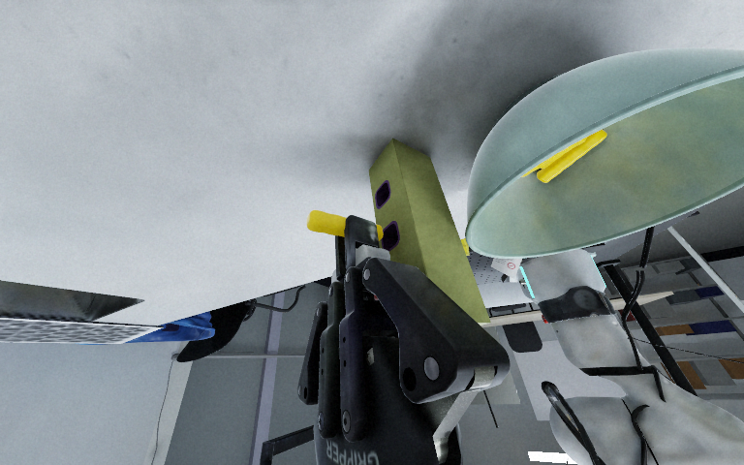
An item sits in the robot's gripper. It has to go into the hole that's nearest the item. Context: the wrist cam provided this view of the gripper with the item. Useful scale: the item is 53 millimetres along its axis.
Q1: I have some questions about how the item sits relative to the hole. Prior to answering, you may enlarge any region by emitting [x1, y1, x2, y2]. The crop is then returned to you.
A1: [320, 190, 420, 290]
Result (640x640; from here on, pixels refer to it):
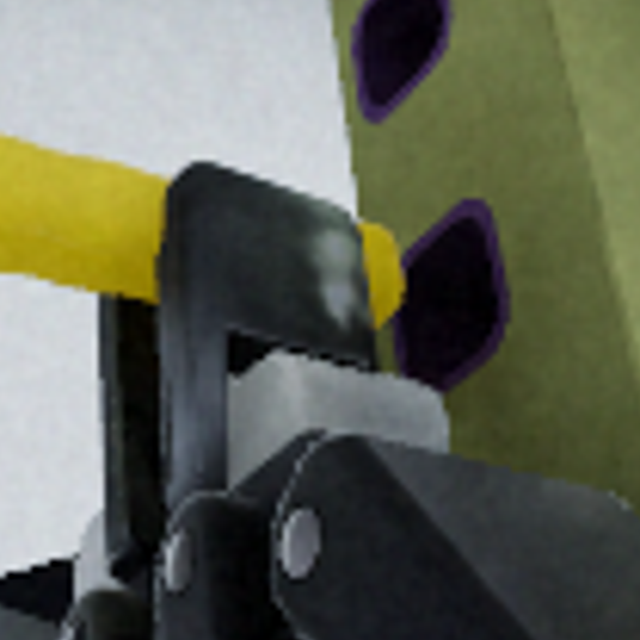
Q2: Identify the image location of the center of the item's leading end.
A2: (383, 288)
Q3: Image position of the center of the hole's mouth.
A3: (445, 302)
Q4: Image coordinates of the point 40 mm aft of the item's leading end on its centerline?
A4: (53, 215)
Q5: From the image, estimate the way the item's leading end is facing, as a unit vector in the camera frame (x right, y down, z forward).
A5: [0.85, 0.19, 0.50]
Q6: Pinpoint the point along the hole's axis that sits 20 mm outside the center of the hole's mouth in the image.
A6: (296, 265)
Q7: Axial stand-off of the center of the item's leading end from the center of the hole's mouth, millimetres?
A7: 6.9 mm
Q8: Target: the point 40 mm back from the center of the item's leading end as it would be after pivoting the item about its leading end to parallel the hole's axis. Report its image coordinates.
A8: (54, 207)
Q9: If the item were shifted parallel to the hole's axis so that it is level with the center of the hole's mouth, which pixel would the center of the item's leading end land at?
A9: (431, 300)
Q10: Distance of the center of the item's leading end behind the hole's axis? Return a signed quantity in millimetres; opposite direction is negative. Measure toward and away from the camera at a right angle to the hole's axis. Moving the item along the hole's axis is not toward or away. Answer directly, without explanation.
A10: +2.8
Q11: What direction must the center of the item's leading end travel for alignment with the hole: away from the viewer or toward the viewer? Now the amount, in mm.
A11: Toward, 2.8 mm
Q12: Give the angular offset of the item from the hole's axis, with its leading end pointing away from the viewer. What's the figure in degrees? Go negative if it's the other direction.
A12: 0
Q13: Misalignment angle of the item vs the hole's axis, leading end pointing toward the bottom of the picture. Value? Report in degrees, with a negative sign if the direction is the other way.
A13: -1
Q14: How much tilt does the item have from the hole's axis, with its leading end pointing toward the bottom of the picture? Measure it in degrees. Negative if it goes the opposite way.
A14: -1
